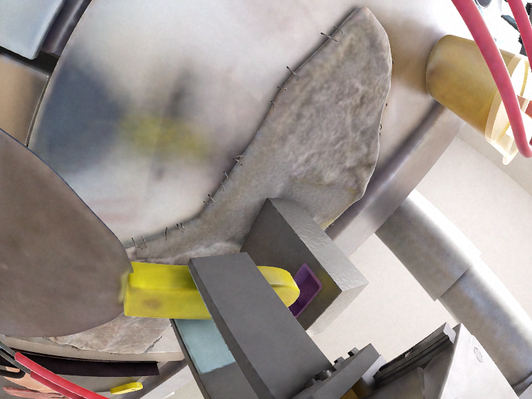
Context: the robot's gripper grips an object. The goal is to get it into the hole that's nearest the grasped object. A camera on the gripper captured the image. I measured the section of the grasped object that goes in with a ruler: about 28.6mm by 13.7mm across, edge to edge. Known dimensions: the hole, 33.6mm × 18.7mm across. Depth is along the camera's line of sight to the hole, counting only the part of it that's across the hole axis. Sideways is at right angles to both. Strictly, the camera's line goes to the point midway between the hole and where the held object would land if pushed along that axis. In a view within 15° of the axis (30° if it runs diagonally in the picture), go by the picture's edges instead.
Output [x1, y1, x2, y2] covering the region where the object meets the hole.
[50, 69, 380, 399]
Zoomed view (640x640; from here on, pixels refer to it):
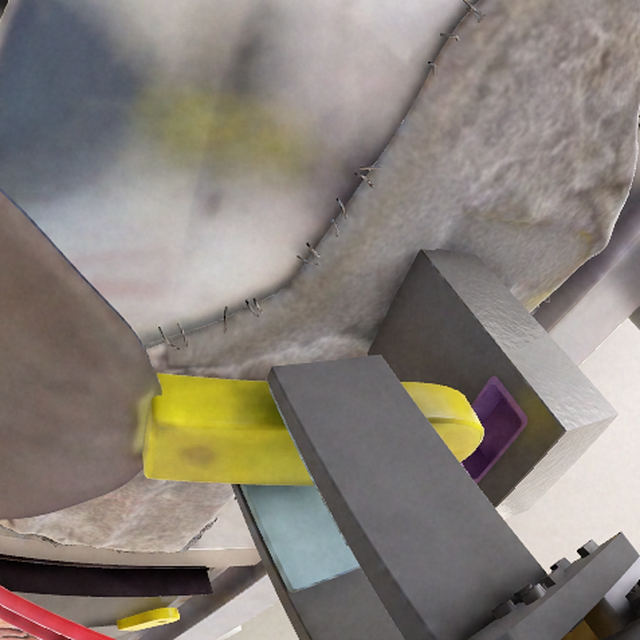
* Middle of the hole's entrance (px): (483, 433)
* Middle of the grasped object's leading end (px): (468, 432)
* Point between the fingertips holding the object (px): (298, 420)
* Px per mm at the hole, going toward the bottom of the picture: 2.9
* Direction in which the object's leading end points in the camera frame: [0.80, 0.19, 0.57]
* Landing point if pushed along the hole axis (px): (497, 426)
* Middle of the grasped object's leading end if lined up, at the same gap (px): (454, 439)
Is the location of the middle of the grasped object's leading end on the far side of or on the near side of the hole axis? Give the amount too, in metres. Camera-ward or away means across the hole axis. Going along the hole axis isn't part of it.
Near side, 0.007 m
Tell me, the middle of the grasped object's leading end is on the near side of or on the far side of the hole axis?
Near side
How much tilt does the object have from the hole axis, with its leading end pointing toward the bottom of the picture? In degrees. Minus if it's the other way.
6
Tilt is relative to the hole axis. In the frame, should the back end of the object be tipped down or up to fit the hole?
down
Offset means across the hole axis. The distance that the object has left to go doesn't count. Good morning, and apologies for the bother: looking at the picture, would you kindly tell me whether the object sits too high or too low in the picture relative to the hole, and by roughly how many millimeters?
Too high, by 1 mm
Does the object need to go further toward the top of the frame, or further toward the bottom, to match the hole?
Further toward the bottom
